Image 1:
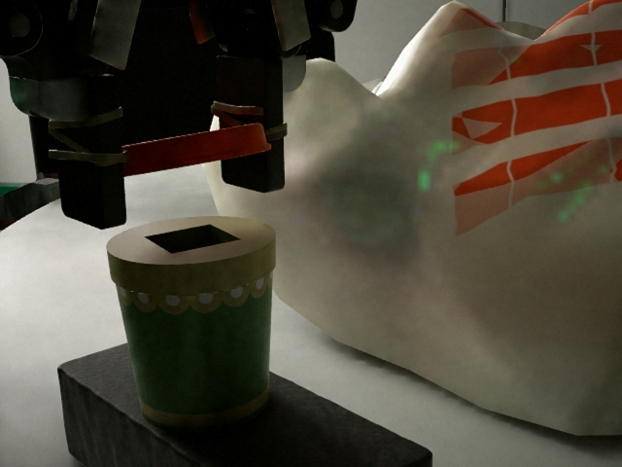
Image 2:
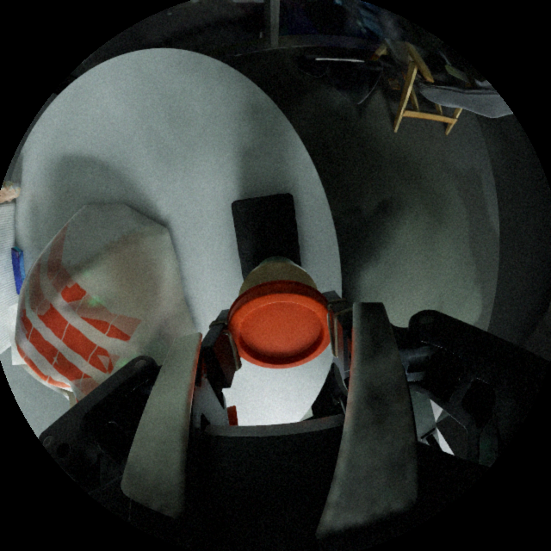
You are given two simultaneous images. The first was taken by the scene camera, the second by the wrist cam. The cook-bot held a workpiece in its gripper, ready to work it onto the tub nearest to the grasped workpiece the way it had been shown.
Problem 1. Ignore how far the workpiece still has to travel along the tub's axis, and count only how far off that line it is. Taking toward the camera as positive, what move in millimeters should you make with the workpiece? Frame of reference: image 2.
4.2 mm

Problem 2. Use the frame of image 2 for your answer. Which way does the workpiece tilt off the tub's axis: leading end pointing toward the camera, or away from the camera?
toward

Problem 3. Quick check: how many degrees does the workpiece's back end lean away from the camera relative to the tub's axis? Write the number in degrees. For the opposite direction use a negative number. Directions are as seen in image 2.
12
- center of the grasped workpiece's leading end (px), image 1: (178, 165)
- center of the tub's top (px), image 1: (191, 237)
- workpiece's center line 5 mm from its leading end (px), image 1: (174, 147)
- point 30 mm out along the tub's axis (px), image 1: (181, 129)
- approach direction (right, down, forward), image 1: [0.05, 0.96, 0.29]
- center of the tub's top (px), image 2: (278, 303)
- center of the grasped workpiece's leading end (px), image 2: (280, 327)
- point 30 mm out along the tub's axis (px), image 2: (281, 330)
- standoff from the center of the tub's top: 19.7 mm
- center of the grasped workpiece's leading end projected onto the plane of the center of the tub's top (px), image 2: (279, 309)
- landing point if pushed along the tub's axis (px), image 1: (184, 234)
